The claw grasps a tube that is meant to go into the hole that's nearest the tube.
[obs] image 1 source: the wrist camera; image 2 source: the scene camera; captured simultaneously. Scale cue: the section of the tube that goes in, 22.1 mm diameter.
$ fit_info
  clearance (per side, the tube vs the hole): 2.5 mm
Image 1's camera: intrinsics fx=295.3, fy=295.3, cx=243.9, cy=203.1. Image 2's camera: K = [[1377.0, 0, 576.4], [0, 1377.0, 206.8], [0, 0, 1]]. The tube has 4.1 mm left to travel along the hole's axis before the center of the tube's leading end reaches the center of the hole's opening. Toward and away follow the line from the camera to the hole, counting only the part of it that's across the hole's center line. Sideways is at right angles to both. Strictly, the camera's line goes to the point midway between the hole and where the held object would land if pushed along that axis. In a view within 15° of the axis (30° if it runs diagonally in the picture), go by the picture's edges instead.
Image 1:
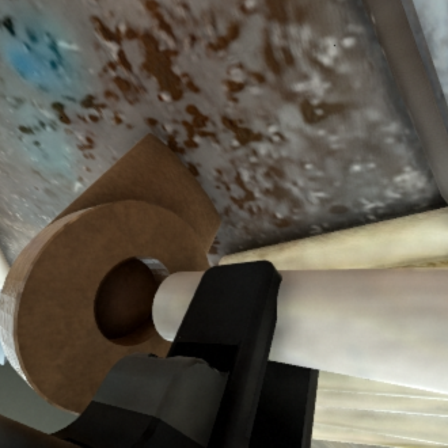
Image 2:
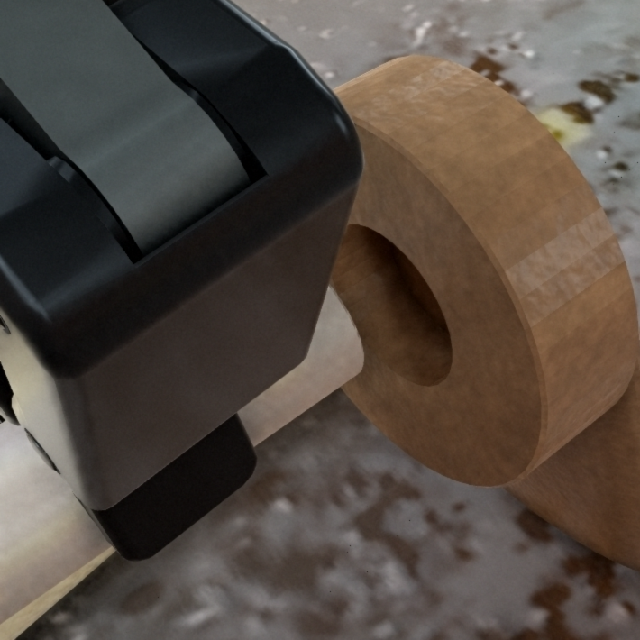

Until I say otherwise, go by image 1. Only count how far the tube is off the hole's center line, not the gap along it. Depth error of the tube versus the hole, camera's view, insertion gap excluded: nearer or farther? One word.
farther
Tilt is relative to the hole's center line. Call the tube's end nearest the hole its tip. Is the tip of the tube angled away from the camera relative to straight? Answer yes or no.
no
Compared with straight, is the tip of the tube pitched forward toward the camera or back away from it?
The tip is pitched forward toward the camera.
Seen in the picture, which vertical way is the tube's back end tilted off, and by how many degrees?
Up, 3°
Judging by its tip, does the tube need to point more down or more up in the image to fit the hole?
up
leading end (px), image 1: x=179, y=305
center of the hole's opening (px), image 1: x=138, y=299
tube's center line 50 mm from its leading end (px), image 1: x=320, y=317
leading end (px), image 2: x=319, y=311
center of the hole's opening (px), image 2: x=388, y=306
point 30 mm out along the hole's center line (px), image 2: x=219, y=415
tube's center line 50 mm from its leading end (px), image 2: x=19, y=510
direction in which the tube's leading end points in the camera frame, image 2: [0.71, -0.49, 0.50]
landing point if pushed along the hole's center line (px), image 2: x=341, y=298
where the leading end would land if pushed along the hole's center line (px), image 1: x=171, y=304
